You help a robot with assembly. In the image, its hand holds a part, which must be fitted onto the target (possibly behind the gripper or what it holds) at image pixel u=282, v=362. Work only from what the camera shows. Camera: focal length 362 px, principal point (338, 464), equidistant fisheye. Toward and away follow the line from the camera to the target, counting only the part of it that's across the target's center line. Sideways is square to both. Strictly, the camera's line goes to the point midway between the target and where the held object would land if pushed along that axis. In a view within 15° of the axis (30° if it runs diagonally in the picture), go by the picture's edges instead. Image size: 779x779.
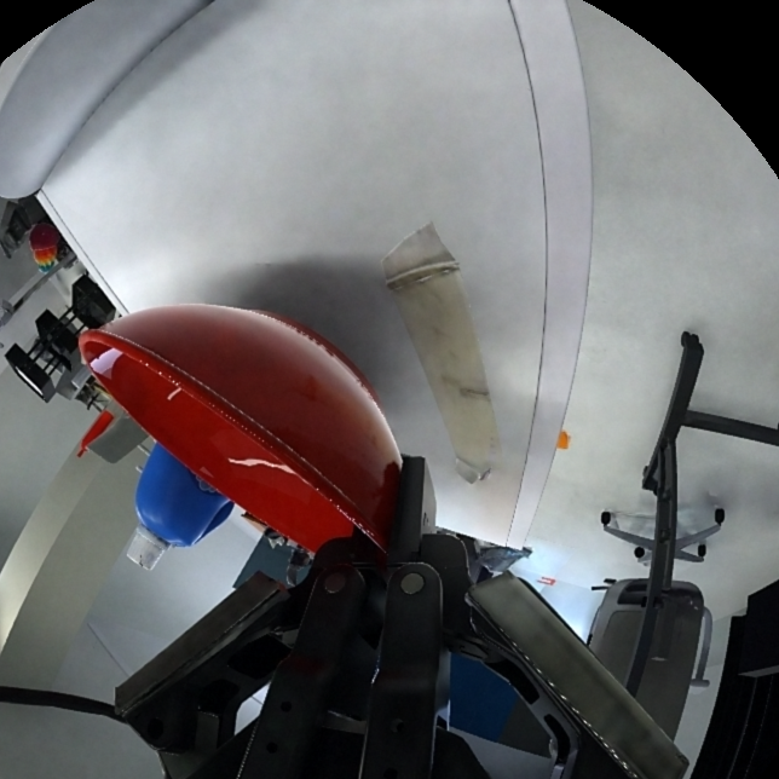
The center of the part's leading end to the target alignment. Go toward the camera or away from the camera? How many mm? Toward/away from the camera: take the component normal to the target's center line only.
away, 13 mm

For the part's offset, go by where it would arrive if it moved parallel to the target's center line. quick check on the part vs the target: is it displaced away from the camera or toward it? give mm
toward the camera, 13 mm

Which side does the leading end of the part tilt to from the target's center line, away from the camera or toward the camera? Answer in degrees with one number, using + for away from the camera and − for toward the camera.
-5

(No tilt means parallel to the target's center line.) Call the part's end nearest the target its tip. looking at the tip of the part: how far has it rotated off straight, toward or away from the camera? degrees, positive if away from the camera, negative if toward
-5°

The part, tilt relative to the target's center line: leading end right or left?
right

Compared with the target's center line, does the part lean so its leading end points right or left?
right
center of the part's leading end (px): (299, 387)
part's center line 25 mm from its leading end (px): (266, 429)
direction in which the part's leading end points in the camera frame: [0.52, -0.79, 0.32]
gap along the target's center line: 14 mm
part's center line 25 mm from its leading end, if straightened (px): (269, 430)
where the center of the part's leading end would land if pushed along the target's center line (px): (313, 366)
